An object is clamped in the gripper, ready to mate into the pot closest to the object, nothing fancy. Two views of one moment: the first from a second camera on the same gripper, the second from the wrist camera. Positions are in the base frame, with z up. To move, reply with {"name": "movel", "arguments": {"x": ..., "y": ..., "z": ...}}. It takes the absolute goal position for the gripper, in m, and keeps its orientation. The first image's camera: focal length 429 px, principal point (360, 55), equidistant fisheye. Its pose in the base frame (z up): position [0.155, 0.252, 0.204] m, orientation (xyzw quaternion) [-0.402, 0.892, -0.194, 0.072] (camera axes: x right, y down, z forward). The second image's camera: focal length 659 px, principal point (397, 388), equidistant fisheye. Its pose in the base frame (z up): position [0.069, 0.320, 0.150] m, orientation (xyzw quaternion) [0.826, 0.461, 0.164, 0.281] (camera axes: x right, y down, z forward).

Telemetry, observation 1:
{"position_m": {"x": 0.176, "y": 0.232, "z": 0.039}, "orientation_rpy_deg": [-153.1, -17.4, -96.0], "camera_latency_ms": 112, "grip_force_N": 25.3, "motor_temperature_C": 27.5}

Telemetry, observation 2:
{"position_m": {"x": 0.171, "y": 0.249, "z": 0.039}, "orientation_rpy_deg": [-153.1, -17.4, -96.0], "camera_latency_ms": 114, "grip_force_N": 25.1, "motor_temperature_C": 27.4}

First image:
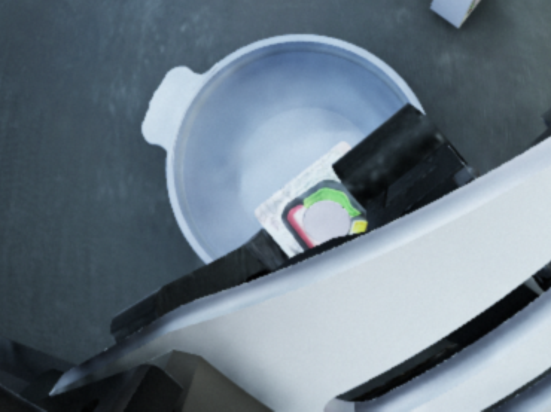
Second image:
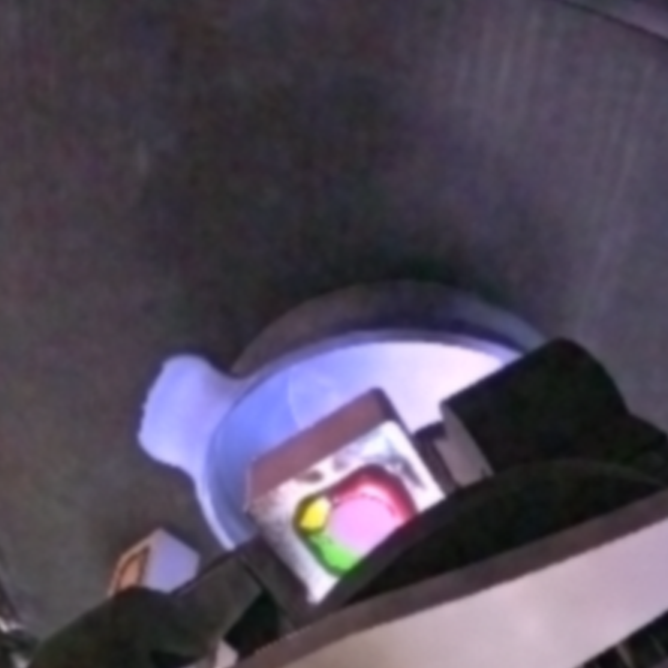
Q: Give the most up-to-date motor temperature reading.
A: 27.4 C
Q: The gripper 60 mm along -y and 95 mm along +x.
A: {"name": "movel", "arguments": {"x": 0.266, "y": 0.189, "z": 0.039}}
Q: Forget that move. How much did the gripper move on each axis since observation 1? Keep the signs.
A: {"x": -0.005, "y": 0.017, "z": 0.000}
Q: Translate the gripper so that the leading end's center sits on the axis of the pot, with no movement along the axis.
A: {"name": "movel", "arguments": {"x": 0.197, "y": 0.249, "z": 0.039}}
